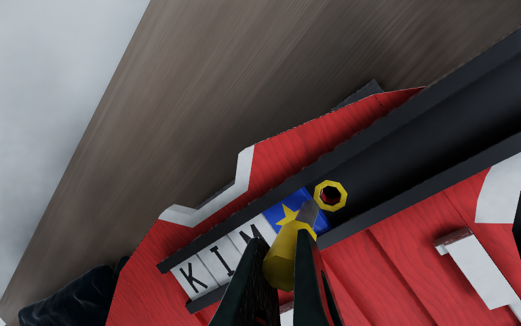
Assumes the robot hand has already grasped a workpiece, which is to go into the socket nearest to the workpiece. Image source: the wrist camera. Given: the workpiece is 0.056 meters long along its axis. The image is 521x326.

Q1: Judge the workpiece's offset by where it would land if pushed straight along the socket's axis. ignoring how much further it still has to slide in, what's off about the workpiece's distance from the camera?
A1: it's too far
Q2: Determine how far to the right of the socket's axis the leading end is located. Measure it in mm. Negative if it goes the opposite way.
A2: -7.2
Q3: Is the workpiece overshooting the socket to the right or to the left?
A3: left
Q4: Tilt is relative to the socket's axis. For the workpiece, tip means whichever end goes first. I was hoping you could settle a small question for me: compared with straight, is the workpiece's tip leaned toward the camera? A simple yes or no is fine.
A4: Yes
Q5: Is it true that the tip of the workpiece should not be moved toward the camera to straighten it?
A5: Yes
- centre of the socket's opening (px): [330, 196]
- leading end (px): [311, 205]
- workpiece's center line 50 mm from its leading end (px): [286, 264]
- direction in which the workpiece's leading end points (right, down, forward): [0.36, -0.34, 0.87]
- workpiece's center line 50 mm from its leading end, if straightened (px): [289, 253]
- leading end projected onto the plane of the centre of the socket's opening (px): [315, 198]
